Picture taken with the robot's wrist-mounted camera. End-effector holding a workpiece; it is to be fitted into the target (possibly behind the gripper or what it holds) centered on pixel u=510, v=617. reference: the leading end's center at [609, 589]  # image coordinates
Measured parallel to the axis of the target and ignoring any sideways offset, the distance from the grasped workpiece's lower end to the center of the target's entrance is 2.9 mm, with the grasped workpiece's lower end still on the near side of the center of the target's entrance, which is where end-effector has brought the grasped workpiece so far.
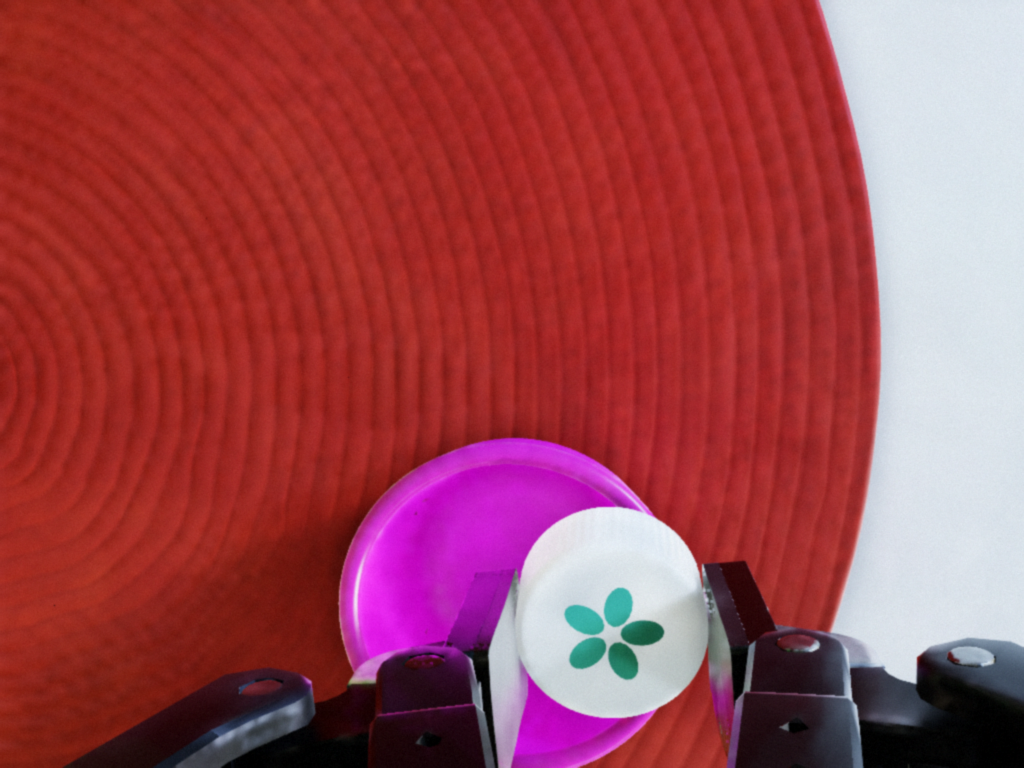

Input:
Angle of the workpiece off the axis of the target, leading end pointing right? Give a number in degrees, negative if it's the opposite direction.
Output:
-1
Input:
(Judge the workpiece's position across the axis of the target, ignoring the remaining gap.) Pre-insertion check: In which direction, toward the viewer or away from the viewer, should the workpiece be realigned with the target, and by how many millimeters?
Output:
Away from the viewer, 7.8 mm
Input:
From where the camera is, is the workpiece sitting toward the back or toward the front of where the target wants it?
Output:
front
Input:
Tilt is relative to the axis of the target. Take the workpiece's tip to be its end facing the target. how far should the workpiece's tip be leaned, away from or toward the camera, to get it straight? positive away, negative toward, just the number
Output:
+5°
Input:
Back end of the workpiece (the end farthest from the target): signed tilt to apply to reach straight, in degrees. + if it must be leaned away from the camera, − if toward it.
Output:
-5°
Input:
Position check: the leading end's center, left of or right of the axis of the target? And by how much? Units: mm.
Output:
right, 16.0 mm
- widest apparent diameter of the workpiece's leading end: 181 px
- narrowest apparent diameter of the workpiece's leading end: 165 px
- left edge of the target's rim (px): [354, 601]
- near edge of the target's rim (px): [523, 463]
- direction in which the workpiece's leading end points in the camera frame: [0.07, -0.26, 0.96]
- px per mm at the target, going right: 5.9
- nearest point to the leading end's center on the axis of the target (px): [509, 624]
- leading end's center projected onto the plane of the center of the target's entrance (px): [609, 583]
